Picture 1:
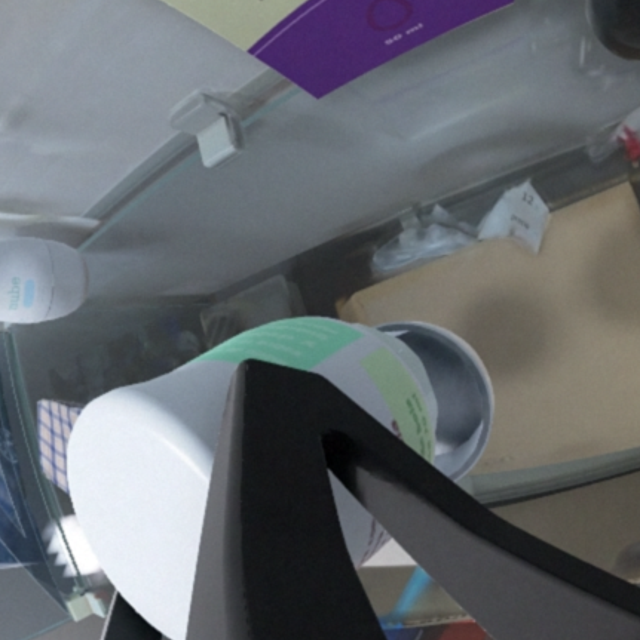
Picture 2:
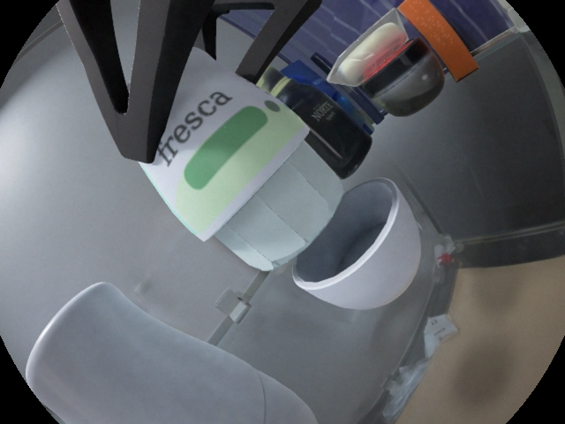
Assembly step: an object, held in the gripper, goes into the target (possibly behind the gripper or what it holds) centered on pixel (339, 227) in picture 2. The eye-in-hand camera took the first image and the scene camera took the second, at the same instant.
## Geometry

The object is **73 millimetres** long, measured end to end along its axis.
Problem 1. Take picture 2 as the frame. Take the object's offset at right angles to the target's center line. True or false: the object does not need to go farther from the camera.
True
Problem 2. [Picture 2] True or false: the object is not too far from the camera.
False
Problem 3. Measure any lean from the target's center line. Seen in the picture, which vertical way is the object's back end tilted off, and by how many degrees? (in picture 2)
Up, 2°
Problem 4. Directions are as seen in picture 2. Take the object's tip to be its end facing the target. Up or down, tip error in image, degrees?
Down 2°
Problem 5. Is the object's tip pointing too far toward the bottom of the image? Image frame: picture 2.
Yes
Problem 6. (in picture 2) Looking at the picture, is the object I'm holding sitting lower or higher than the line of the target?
lower
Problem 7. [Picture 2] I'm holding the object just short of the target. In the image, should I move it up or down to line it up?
up
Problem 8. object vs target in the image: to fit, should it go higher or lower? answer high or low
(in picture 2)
high
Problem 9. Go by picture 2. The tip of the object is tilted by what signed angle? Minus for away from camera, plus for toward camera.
-3°
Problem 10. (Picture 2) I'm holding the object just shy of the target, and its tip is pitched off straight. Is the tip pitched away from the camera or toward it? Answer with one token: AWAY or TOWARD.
AWAY
